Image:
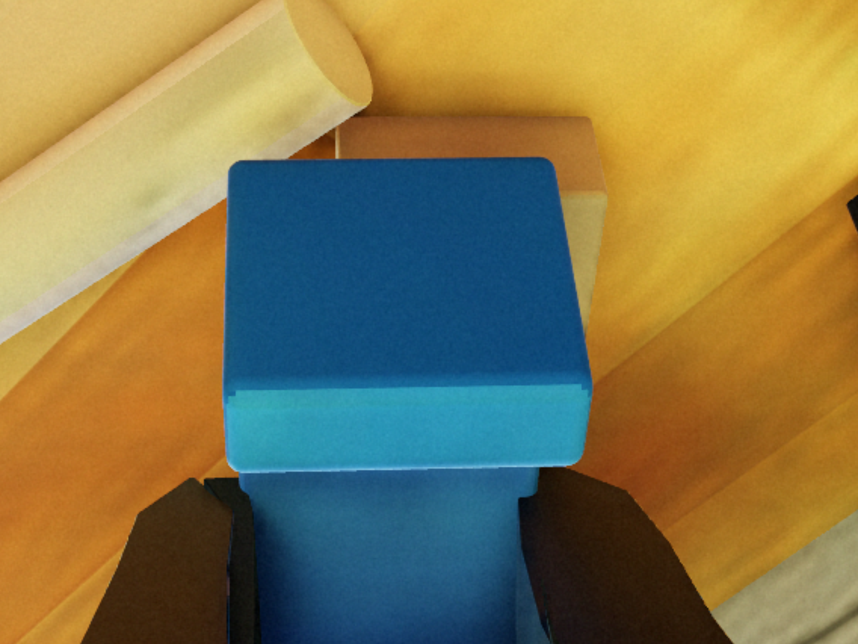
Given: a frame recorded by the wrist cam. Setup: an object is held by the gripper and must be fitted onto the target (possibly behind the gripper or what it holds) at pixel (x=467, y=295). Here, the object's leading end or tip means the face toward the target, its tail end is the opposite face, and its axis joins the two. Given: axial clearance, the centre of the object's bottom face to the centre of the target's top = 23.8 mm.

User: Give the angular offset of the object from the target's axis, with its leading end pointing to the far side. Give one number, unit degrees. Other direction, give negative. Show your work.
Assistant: If it were straight, the object would be seen about 46° from end-on
It's seen about 46° from end-on
Its tail end leans 46 - 46 = 0°
=> 0

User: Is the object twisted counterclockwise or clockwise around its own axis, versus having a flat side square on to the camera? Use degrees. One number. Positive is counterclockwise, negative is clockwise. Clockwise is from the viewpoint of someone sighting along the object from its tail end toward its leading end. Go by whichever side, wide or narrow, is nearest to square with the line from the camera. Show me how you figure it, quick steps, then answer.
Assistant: Across its leading end, its midline runs from [239, 390] to [528, 385]
Square to the camera, that would run from [240, 396] to [528, 378]
So it's rolled about 4° clockwise
=> -4

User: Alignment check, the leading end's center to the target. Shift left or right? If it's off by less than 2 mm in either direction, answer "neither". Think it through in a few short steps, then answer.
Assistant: Leading end at [384, 387], target at [467, 295]
Gap along the axis ≈ 23.8 mm
Pushed straight on, it lands at [373, 232]
Its miss has a component of 86.8 px left
Scale that way ≈ 8.97 px/mm
Offset = 86.8 / 8.97 = 9.7 mm
=> Right

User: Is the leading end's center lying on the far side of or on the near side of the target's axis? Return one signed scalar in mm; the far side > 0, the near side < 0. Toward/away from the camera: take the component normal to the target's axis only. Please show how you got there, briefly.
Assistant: Leading end at [384, 387], target at [467, 295]
Gap along the axis ≈ 23.8 mm
Pushed straight on, it lands at [373, 232]
Its miss has a component of 71.5 px to the near side
Scale that way ≈ 6.71 px/mm
Offset = 71.5 / 6.71 = 10.7 mm
=> -10.7

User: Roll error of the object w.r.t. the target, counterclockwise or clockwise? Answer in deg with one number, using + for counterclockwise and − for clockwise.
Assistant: 0

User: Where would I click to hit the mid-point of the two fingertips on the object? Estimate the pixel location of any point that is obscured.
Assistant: [386, 569]

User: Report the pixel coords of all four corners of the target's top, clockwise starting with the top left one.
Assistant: [337, 194], [608, 189], [582, 385], [338, 391]

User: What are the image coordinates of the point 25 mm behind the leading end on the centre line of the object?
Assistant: [397, 586]

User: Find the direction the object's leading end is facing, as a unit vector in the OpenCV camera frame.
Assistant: [-0.06, -0.71, 0.70]

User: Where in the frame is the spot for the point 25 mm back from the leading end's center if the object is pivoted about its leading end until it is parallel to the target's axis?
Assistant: [399, 585]
